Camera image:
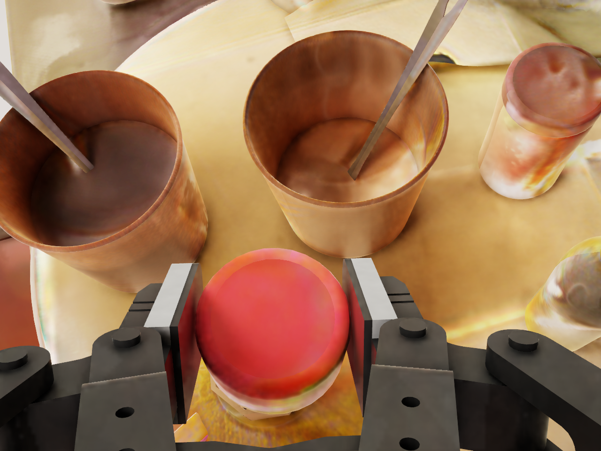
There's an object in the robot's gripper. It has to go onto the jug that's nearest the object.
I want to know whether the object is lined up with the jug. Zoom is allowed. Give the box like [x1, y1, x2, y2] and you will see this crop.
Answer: [150, 211, 390, 451]
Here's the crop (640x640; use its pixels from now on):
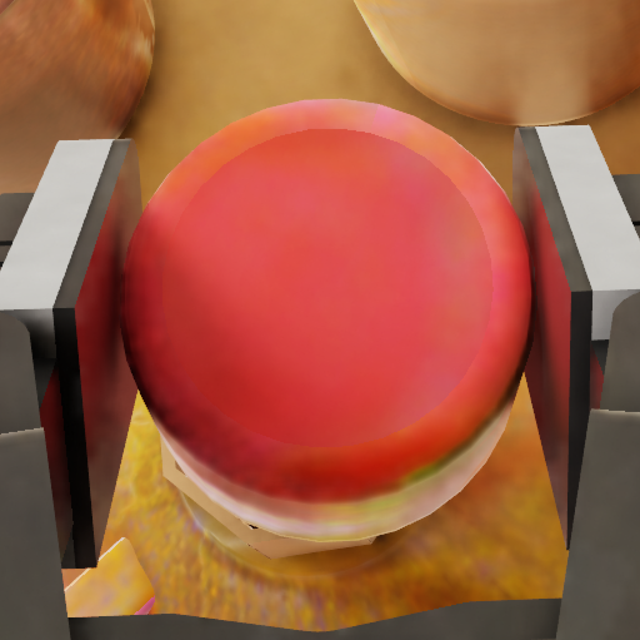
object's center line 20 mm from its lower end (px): (329, 287)
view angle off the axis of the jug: 14 degrees
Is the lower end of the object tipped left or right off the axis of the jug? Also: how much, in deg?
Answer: left, 6 degrees
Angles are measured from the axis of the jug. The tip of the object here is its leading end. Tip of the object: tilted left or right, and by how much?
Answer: Left by 6°
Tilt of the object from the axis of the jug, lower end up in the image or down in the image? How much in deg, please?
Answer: down, 3 degrees
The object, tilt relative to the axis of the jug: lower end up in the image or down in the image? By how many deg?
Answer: down, 3 degrees
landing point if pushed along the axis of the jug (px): (357, 394)
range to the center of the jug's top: 18.4 cm
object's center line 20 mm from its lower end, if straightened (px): (304, 301)
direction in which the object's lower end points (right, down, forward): [-0.02, 0.44, 0.90]
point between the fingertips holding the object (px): (328, 253)
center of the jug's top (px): (287, 402)
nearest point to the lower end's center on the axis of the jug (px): (254, 360)
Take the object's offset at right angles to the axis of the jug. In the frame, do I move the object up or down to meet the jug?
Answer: down
